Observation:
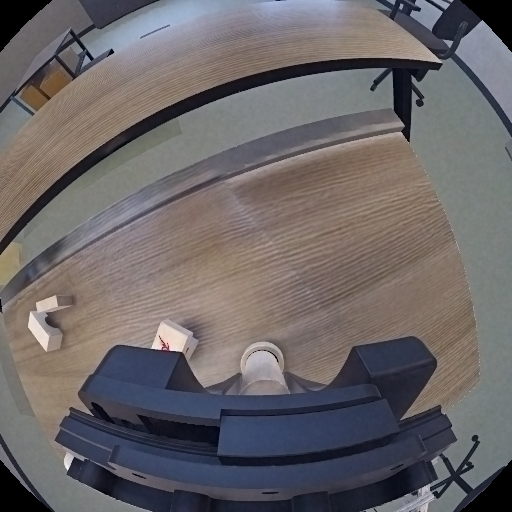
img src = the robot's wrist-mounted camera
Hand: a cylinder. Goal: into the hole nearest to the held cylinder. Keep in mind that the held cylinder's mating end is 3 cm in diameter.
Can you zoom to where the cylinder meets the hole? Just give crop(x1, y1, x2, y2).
crop(200, 300, 320, 420)
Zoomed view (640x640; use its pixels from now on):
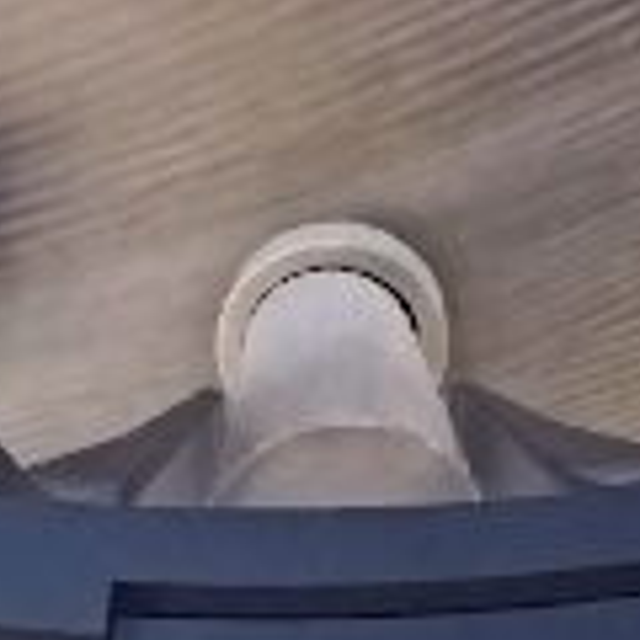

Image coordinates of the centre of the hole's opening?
(331,350)

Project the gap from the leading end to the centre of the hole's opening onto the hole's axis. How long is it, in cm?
Hard to tell at this size: probably 0.00 to 1.50 cm. A closer look would help.

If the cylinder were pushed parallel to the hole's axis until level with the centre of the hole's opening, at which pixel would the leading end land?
(329,341)

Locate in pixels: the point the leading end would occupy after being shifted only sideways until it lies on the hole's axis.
(330,359)

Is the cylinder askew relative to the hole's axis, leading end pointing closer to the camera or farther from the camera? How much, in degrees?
7° farther

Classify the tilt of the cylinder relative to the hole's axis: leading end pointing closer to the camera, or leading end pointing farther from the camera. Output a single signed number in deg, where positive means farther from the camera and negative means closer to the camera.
+7

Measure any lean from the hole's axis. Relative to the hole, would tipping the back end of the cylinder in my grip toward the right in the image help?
No

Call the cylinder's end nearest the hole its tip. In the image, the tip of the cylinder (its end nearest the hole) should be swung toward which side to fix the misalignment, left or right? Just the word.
right

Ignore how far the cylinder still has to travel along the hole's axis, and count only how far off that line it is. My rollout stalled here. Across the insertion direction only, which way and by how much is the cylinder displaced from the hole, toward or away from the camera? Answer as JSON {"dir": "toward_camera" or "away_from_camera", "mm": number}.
{"dir": "toward_camera", "mm": 1.6}

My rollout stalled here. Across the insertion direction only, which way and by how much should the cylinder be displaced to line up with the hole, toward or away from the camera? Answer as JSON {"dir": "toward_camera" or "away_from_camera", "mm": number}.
{"dir": "away_from_camera", "mm": 1.6}
